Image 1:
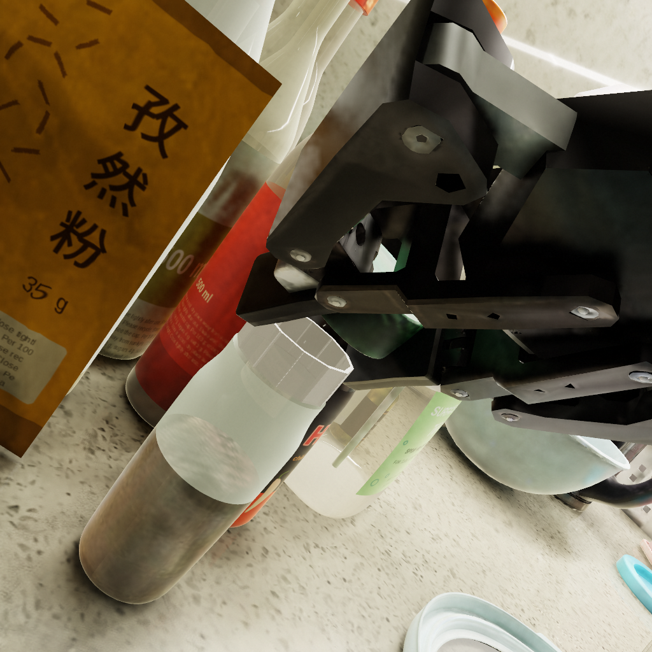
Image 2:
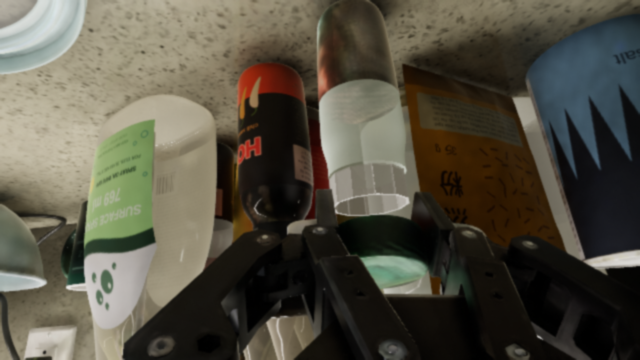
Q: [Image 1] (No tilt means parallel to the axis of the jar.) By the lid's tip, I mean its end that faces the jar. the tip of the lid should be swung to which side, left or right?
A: right
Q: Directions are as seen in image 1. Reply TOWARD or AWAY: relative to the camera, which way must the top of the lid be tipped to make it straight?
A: AWAY
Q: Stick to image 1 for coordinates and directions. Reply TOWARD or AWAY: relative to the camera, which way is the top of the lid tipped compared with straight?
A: TOWARD
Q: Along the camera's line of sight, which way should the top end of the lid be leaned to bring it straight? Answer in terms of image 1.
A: Away from the camera
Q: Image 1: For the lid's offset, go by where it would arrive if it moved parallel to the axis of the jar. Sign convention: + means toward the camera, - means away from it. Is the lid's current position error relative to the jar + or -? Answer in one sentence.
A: The error is +.
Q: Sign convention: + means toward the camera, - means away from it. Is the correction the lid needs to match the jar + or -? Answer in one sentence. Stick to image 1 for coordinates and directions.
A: The correction is -.
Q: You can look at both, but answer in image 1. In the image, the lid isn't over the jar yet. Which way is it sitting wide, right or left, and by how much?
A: Right, 2.1 mm
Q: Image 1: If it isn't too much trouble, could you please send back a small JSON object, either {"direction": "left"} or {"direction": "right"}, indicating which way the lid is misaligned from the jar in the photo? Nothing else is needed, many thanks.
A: {"direction": "right"}
